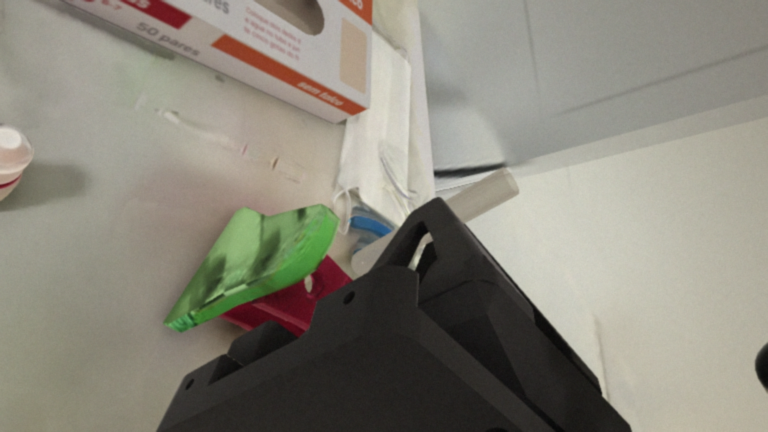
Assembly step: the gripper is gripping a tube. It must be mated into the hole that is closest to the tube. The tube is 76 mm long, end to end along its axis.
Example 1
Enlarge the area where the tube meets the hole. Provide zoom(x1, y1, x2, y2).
zoom(220, 170, 410, 360)
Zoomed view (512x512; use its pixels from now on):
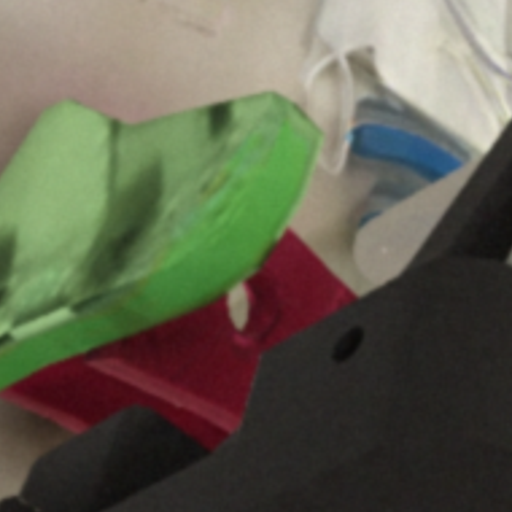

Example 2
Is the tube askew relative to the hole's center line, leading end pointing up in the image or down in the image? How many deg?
Down, 17 deg

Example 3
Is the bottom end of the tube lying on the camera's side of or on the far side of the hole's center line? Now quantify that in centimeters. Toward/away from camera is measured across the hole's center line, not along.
Camera's side, 1.0 cm

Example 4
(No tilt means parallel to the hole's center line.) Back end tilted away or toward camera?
away

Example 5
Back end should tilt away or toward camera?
toward

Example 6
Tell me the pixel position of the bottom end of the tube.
(363, 263)

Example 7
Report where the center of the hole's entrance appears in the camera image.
(255, 300)

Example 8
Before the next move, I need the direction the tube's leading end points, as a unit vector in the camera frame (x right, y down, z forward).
[-0.75, 0.46, 0.48]

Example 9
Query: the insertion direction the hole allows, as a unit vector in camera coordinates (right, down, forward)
[-0.76, 0.18, 0.62]

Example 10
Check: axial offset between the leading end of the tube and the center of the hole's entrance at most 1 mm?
No

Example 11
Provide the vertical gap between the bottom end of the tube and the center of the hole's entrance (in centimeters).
3.7 cm

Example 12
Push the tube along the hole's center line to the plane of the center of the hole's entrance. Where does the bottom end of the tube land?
(213, 287)

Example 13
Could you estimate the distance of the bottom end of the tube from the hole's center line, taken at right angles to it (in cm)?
1.0 cm
